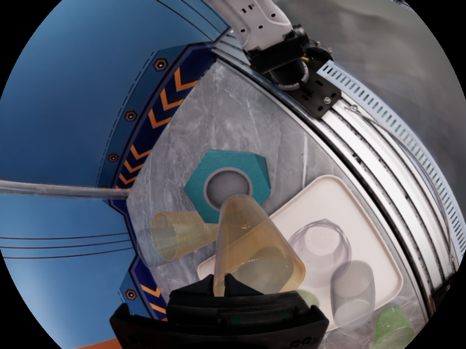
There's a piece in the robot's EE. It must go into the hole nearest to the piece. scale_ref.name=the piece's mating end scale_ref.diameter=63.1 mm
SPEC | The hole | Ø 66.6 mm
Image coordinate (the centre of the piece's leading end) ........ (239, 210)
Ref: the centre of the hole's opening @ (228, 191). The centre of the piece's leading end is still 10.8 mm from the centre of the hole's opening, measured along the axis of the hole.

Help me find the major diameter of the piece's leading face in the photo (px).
38 px
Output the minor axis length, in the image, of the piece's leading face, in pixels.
32 px
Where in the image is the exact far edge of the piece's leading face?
(242, 226)
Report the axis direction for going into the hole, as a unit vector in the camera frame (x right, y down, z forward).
[-0.09, -0.28, 0.95]
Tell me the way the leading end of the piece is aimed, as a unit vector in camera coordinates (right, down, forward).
[-0.11, -0.30, 0.95]
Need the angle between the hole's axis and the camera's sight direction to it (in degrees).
23°
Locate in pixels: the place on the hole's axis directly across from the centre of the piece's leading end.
(228, 194)
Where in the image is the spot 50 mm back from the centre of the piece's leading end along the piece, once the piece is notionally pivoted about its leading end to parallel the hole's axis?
(244, 229)
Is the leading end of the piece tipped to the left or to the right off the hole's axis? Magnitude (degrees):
Left, 1°
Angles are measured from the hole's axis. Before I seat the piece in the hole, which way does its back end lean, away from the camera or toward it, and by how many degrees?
Away from the camera, by 2 degrees.
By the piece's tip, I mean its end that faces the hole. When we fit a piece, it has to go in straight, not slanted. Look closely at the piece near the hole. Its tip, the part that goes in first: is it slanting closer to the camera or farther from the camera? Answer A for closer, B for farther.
A
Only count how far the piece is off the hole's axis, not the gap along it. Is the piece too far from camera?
Yes
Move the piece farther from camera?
No
